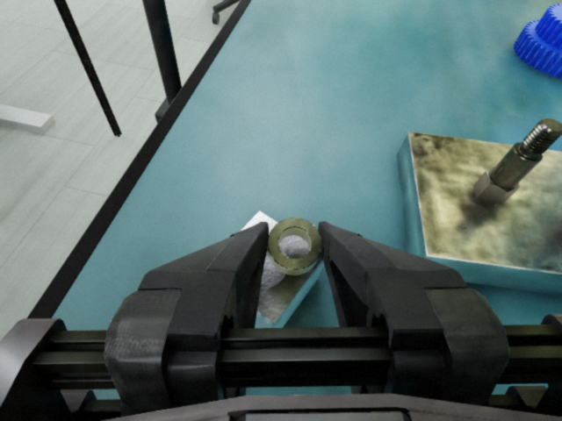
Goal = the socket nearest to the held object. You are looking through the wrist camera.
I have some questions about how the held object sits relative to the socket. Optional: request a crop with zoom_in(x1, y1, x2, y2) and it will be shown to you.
zoom_in(180, 180, 360, 360)
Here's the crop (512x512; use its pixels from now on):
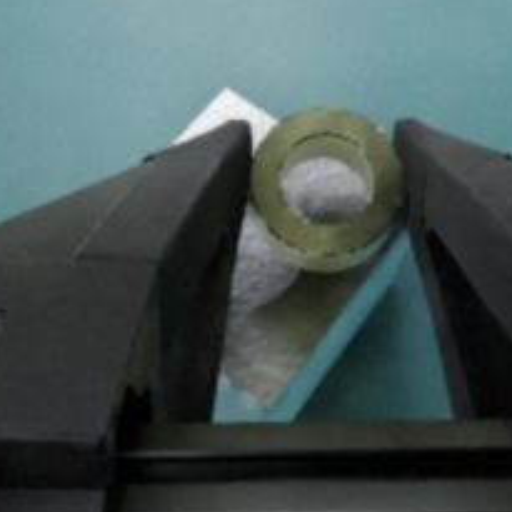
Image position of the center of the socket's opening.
[229, 236]
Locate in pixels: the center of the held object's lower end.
[323, 200]
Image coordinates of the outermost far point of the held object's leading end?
[329, 132]
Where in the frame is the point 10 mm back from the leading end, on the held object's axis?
[326, 182]
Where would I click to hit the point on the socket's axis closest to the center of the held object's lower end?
[230, 221]
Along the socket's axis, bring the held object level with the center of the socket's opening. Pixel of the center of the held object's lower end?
[320, 215]
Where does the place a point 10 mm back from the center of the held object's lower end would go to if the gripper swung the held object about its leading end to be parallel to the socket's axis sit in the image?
[329, 171]
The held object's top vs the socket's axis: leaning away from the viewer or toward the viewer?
toward
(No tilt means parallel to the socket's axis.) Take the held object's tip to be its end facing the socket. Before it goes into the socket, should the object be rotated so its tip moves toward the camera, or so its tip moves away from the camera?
It should be rotated so its tip moves toward the camera.
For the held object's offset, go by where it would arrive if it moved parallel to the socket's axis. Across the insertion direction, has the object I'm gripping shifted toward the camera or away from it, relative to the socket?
It has shifted away from the camera.
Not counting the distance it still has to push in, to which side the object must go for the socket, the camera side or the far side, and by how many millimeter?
To the camera side, 6.3 mm.
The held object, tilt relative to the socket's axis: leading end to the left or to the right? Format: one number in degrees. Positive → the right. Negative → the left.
2
